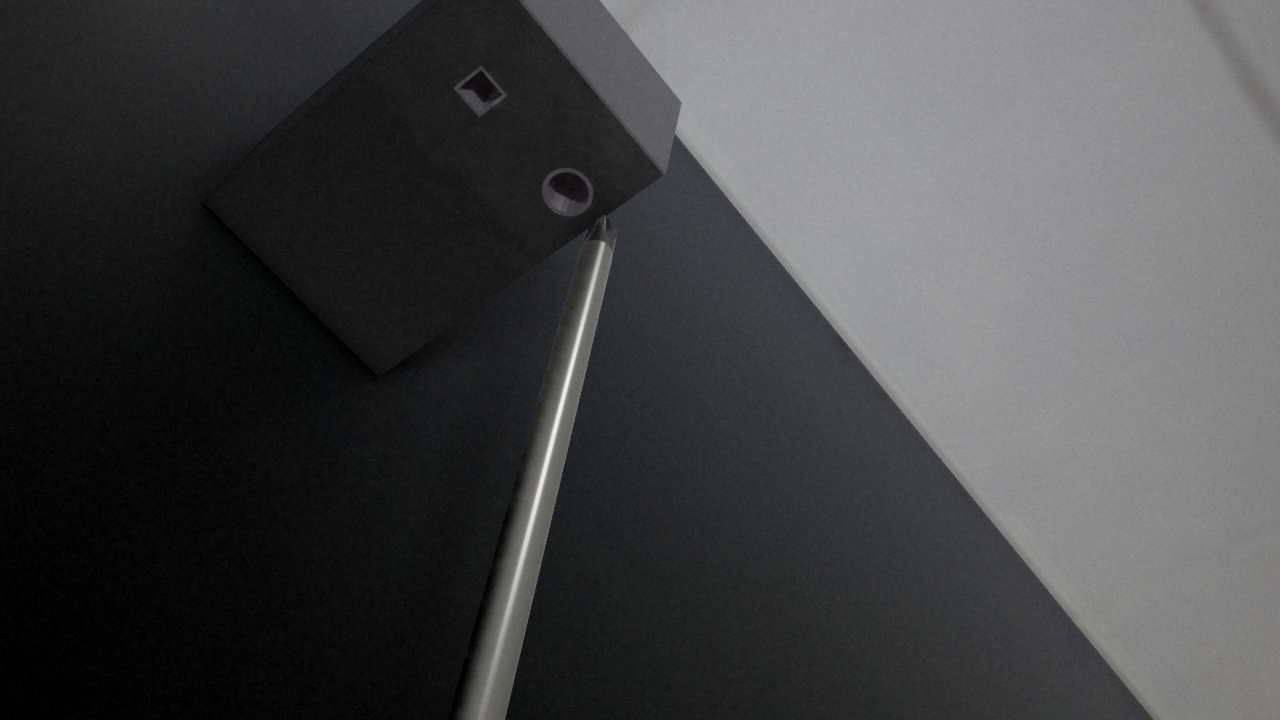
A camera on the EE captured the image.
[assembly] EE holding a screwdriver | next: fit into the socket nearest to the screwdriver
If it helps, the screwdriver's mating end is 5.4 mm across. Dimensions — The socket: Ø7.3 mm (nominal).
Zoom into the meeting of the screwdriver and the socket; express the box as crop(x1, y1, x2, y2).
crop(540, 120, 710, 290)
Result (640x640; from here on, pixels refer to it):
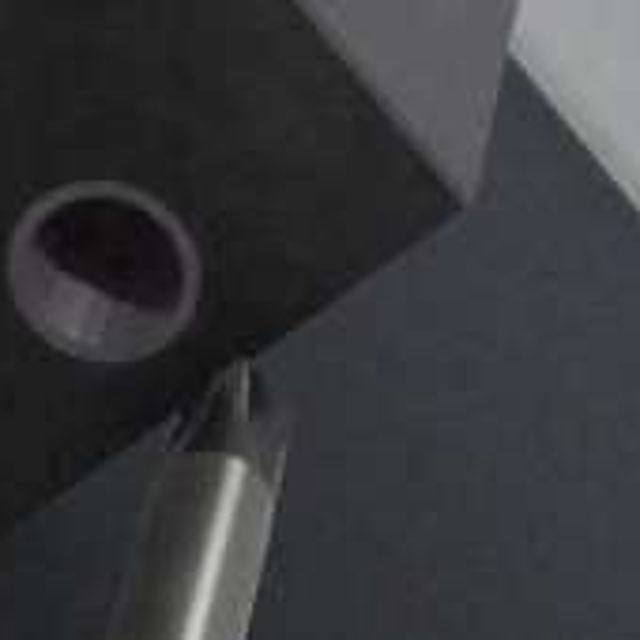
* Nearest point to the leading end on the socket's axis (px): (98, 286)
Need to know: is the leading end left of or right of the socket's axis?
Right
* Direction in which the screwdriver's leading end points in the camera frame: [0.09, -0.54, 0.84]
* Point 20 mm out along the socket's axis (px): (29, 468)
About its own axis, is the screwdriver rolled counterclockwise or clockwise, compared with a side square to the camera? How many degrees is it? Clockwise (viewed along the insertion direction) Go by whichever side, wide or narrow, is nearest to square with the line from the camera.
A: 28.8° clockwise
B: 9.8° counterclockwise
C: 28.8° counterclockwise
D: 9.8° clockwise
A
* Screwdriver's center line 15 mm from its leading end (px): (204, 528)
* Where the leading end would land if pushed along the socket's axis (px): (249, 356)
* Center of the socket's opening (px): (103, 272)
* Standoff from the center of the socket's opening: 2 mm
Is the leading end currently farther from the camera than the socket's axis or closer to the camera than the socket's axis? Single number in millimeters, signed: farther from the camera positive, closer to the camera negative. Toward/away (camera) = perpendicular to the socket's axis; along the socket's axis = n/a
+2
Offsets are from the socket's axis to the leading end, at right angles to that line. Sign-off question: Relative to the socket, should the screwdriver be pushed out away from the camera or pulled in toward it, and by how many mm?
In toward the camera, 2 mm
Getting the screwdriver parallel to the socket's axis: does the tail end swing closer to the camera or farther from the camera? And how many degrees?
1.0° closer
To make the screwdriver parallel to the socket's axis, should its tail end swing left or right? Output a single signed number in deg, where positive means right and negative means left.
-1.1
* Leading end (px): (245, 371)
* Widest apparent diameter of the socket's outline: 163 px
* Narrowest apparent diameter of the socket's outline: 147 px
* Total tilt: 1.5°
